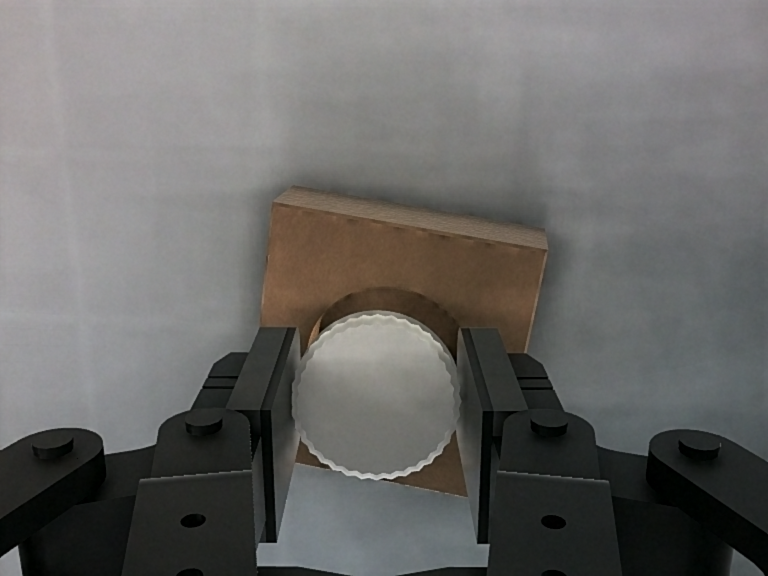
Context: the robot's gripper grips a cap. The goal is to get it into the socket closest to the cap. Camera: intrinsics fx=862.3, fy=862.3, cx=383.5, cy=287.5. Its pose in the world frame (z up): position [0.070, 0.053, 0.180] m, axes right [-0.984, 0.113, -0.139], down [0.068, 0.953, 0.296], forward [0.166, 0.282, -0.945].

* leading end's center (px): (378, 392)
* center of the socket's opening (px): (389, 366)
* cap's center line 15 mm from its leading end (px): (377, 400)
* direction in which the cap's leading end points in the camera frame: [0.01, 0.02, 1.00]
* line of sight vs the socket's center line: 24°
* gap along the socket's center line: 12.2 mm
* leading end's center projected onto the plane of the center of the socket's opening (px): (387, 367)
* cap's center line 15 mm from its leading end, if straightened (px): (365, 427)
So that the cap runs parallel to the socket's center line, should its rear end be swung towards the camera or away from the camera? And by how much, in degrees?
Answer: away, 20°
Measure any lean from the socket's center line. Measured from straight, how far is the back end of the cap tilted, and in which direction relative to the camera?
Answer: 20°, toward the camera
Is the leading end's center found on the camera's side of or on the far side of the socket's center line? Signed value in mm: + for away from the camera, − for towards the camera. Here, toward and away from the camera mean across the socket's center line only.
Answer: 0.4
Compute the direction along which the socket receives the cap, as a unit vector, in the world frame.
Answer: [0.00, 0.00, -1.00]
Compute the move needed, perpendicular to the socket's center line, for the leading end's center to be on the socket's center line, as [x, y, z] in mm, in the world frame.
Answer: [-0.5, -0.2, 0.0]
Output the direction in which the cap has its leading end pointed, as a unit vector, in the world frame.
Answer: [0.16, 0.31, -0.94]
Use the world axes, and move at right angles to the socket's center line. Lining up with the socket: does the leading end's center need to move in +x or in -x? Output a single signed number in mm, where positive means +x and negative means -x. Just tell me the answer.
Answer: -0.5
